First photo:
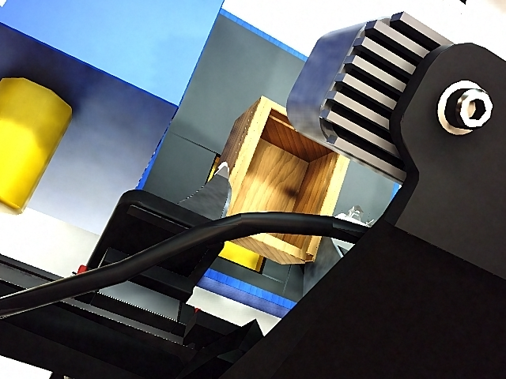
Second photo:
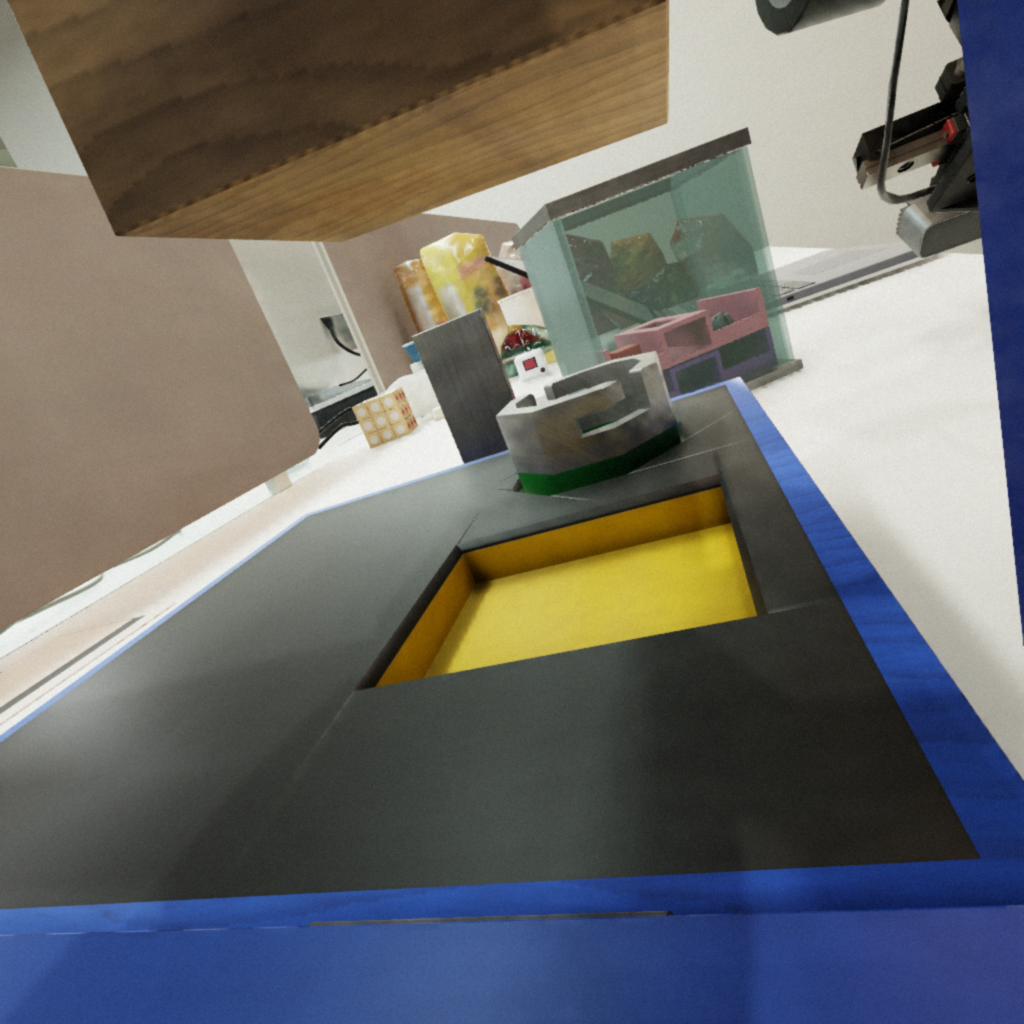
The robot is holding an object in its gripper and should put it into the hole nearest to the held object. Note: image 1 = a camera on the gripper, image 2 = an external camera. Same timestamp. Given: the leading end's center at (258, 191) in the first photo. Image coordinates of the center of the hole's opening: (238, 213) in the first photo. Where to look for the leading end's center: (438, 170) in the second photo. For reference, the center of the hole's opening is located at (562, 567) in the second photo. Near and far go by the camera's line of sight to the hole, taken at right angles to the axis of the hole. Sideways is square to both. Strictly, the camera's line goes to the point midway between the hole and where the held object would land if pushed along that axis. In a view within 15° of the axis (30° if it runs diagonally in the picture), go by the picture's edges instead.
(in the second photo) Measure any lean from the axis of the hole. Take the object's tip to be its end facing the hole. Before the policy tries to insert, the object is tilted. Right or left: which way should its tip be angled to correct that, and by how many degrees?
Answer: Right, 5 degrees

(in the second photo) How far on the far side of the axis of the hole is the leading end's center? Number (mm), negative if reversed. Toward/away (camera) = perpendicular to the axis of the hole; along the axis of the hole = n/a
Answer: -13.3

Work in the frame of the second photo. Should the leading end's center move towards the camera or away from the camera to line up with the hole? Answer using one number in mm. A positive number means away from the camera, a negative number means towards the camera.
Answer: 13.3

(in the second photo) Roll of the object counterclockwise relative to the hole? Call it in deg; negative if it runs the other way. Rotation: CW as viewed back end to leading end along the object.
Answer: -1

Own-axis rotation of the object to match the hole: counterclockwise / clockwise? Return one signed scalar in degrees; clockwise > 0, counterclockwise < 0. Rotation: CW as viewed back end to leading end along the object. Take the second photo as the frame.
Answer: -1

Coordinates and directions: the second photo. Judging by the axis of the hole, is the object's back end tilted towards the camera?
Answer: yes
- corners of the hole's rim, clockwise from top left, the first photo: (216, 153), (287, 187), (261, 274), (183, 242)
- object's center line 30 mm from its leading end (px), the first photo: (285, 180)
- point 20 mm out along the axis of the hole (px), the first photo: (252, 206)
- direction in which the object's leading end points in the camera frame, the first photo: [-0.36, 0.16, 0.92]
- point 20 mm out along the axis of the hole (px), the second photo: (521, 460)
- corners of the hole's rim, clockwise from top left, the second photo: (457, 544), (722, 473), (764, 612), (356, 689)
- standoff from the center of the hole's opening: 59.5 mm
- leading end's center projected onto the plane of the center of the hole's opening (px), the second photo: (594, 595)
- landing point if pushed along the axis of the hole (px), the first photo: (217, 215)
